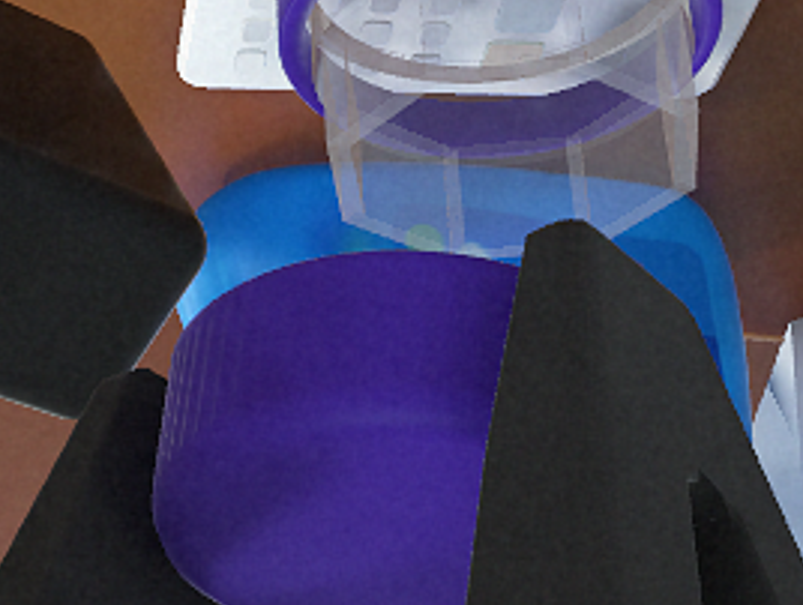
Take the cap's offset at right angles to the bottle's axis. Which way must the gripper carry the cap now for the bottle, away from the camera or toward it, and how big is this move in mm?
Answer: Toward the camera, 5.6 mm.
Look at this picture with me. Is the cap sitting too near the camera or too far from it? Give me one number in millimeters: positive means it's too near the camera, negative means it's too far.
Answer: -5.6 mm
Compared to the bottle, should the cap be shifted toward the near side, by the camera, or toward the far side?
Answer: Toward the near side, 5.6 mm.
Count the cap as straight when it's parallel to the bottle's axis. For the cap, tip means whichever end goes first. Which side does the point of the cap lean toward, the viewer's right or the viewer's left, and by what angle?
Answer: The viewer's right, 4°
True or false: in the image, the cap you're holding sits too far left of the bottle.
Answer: True
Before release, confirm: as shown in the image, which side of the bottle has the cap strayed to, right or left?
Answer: Left
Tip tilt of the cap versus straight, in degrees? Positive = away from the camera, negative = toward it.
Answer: +5°
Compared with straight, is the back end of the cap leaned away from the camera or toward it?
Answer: Toward the camera
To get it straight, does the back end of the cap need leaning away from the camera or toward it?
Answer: Away from the camera
